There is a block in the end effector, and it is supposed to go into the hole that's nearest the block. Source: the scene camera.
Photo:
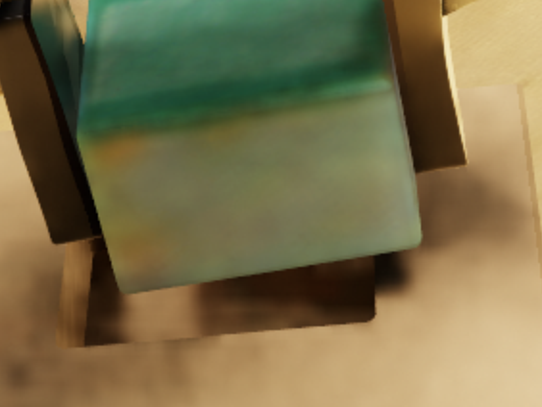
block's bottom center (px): (269, 194)
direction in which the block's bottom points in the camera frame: [0.17, 0.85, 0.50]
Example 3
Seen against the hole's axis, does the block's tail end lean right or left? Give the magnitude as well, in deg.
left, 3°
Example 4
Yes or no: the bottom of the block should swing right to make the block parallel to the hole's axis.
no
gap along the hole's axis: 4.6 mm
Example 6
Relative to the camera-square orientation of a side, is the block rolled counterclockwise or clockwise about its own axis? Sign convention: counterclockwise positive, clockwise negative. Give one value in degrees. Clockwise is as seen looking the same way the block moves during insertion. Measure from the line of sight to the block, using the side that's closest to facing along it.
-7
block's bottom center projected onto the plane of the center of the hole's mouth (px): (273, 221)
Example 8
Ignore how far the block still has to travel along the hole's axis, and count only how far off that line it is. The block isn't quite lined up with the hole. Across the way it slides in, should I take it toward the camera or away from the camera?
toward
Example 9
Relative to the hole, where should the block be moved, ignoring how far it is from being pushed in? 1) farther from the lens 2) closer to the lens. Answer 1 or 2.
2
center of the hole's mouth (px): (218, 239)
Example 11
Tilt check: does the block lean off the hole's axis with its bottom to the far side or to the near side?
near side
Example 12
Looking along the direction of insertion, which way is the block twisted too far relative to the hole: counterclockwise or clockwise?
counterclockwise
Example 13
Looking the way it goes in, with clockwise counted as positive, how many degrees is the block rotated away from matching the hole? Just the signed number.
-2
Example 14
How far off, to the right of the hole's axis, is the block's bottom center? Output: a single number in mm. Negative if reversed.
+7.7
